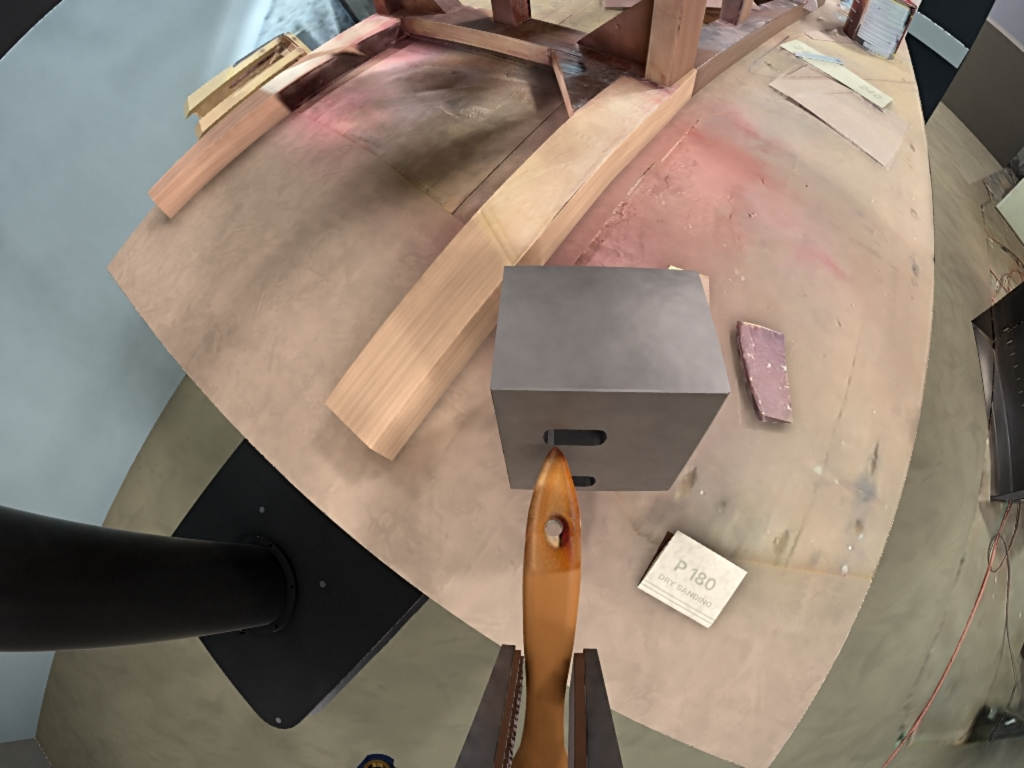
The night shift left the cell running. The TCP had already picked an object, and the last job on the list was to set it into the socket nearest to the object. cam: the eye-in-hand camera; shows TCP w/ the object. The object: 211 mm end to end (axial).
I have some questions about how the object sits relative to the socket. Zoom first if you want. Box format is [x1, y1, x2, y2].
[440, 410, 660, 630]
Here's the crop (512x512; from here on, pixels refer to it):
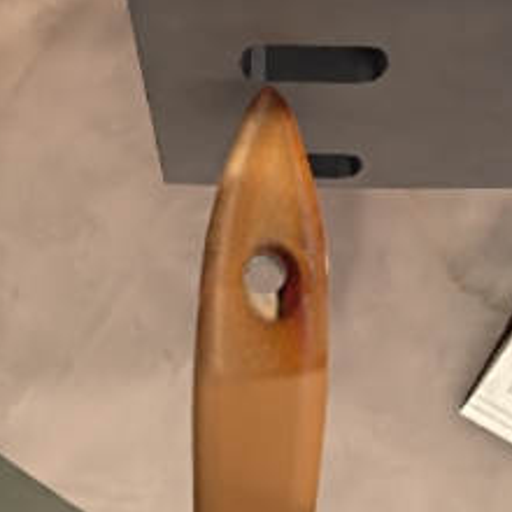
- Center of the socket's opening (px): (313, 64)
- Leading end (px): (269, 88)
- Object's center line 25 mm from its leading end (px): (265, 235)
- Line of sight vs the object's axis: 69 degrees
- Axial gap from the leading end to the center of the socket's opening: 0.13 cm
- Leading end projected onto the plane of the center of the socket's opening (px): (269, 81)
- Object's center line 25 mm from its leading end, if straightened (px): (265, 231)
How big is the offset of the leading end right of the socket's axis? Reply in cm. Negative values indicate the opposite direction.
-0.73
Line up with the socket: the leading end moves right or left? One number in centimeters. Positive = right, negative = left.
0.73
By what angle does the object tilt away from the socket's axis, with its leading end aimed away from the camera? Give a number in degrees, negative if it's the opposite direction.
-5
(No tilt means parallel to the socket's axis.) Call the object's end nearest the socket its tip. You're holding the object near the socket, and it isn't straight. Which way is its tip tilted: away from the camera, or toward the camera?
toward
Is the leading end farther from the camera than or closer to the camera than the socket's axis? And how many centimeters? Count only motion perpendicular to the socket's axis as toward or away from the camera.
0.62 cm farther
